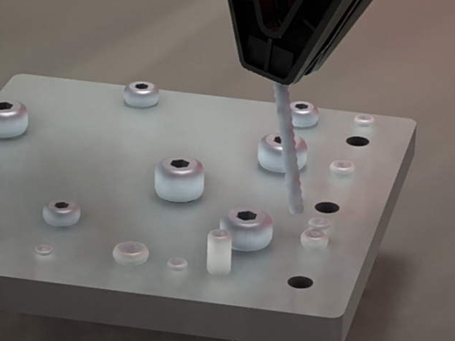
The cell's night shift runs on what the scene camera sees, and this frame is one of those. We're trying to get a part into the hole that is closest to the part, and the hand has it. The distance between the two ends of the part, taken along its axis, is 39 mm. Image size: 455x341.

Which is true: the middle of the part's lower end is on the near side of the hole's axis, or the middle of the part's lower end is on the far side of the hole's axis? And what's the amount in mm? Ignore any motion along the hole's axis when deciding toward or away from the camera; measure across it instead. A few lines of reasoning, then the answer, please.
Lower end at x=297, y=212, hole at x=300, y=282
Gap along the axis ≈ 17.2 mm
Pushed straight in, it lands at x=294, y=279
Its miss has a component of 2.8 px to the far side
Scale that way ≈ 2.07 px/mm
Offset = 2.8 / 2.07 = 1.4 mm
Final answer: 1.4 mm to the far side
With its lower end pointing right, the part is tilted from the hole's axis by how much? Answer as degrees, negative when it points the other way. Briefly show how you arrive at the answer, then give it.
Lower end at x=297, y=212
20 mm back along its center line: x=286, y=126
If it were straight, that would be at x=300, y=133
The difference has a component of 15.0 px left
At about 4.44 px/mm, that's 15.0 / 4.44 = 3.4 mm
Its rear end leans asin(3.4 / 20) = 10° that way, so its lower end points right
Final answer: 10
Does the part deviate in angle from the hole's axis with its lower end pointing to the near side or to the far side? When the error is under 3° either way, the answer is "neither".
Near side
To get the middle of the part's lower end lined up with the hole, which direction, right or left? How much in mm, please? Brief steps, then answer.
Lower end at x=297, y=212, hole at x=300, y=282
Gap along the axis ≈ 17.2 mm
Pushed straight in, it lands at x=294, y=279
Its miss has a component of 6.5 px left
Scale that way ≈ 4.33 px/mm
Offset = 6.5 / 4.33 = 1.5 mm
Final answer: 1.5 mm right
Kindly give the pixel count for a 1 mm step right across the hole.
4.3
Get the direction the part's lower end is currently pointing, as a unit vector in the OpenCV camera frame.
[0.12, 0.98, 0.14]
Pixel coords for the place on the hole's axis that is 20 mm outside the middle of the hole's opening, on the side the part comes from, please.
x=304, y=204
